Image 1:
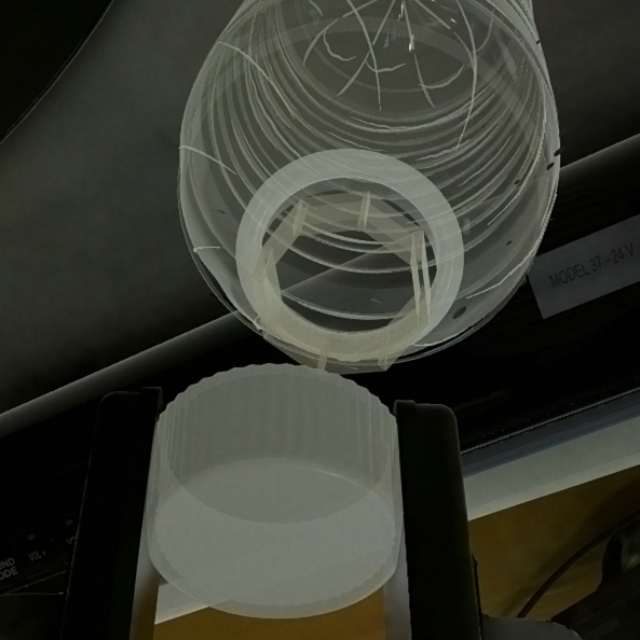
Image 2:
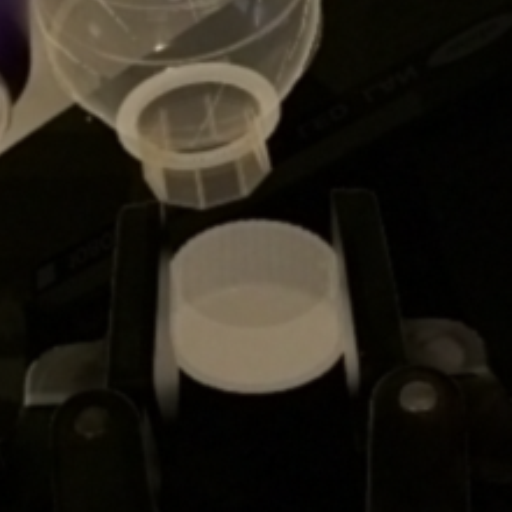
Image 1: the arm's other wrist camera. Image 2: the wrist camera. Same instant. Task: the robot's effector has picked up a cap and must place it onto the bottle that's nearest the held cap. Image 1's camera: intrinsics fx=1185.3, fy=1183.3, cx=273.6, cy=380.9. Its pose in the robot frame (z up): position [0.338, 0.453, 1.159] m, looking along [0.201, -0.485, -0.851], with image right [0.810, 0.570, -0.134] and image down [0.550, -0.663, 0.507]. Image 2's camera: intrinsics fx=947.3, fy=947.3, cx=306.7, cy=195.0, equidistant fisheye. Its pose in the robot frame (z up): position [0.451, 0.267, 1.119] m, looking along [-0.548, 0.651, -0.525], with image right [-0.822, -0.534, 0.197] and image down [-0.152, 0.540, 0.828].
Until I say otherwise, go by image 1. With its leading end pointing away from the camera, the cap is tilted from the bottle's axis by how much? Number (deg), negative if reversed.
-13

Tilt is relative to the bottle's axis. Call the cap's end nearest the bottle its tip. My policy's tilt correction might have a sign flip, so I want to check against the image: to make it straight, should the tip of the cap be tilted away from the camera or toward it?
The tip should be tilted away from the camera.

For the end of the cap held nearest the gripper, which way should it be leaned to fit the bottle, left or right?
left

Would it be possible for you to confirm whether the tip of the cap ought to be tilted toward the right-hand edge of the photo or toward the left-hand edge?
It ought to be tilted toward the right-hand edge.

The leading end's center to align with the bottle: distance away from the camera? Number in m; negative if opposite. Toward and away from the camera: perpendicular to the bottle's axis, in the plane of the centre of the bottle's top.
-0.007

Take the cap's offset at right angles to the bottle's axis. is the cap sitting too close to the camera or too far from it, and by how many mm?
too far from the camera, 7 mm

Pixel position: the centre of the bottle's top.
(339, 300)

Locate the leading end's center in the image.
(277, 453)

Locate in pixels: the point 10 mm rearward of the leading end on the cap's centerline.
(276, 521)

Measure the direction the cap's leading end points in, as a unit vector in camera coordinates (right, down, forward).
[0.02, -0.70, 0.71]

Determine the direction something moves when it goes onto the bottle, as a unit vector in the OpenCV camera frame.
[0.13, -0.51, 0.85]

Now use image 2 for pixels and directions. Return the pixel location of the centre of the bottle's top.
(208, 174)

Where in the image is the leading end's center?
(254, 280)

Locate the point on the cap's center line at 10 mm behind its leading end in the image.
(256, 327)

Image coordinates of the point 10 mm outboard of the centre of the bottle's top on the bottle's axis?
(216, 219)

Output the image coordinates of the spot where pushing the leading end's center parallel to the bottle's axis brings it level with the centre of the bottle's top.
(229, 149)

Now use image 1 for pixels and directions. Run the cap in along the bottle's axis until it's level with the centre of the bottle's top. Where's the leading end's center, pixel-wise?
(303, 341)
